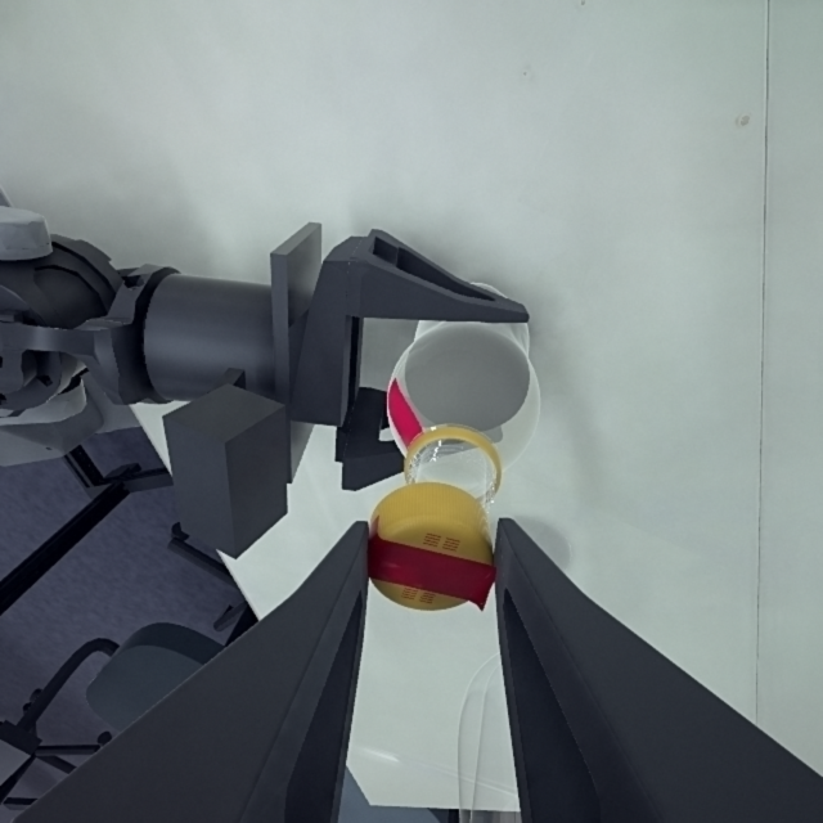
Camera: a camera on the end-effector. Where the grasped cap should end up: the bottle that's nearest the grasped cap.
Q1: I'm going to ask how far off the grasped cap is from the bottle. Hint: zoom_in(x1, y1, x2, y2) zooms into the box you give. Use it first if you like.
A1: zoom_in(290, 370, 560, 640)
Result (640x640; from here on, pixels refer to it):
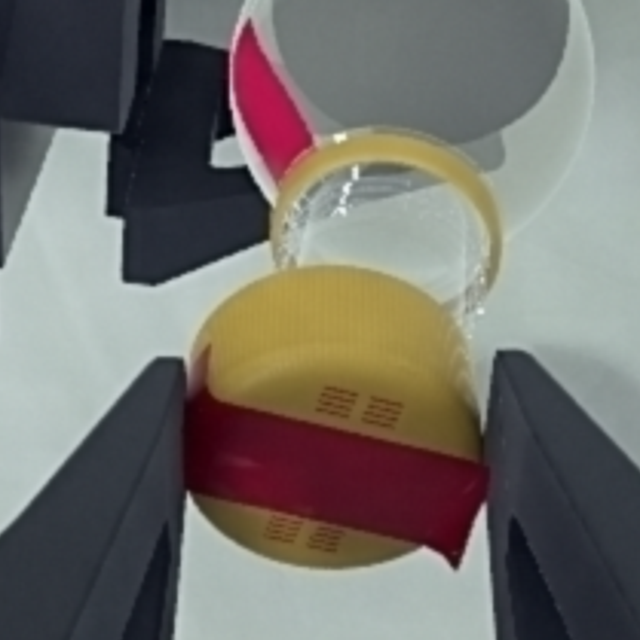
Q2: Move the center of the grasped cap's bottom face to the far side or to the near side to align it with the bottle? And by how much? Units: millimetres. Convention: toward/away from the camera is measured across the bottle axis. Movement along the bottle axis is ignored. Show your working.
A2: Leading end at (329, 379), bottle at (375, 305)
Gap along the axis ≈ 23.4 mm
Pushed straight on, it lands at (356, 247)
Its miss has a component of 53.5 px to the near side
Scale that way ≈ 6.42 px/mm
Offset = 53.5 / 6.42 = 8.3 mm
Answer: 8.3 mm to the far side
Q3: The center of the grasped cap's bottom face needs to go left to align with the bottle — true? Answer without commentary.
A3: No
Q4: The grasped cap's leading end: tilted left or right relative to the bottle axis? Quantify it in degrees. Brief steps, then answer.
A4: Leading end at (329, 379)
10 mm back along its center line: (330, 450)
If it were straight, that would be at (315, 450)
The difference has a component of 14.6 px right
At about 10.38 px/mm, that's 14.6 / 10.38 = 1.4 mm
Its rear end leans asin(1.4 / 10) = 8° that way, so its leading end points left
Answer: 8° left
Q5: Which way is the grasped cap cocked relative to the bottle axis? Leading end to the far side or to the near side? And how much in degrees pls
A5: 2° to the far side
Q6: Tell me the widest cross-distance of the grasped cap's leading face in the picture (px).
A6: 285
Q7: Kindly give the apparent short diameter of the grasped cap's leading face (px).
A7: 216
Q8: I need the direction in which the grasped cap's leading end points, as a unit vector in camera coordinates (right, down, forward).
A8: [0.02, -0.48, 0.88]
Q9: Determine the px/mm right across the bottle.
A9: 8.1
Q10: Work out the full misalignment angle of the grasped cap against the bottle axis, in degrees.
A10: 8
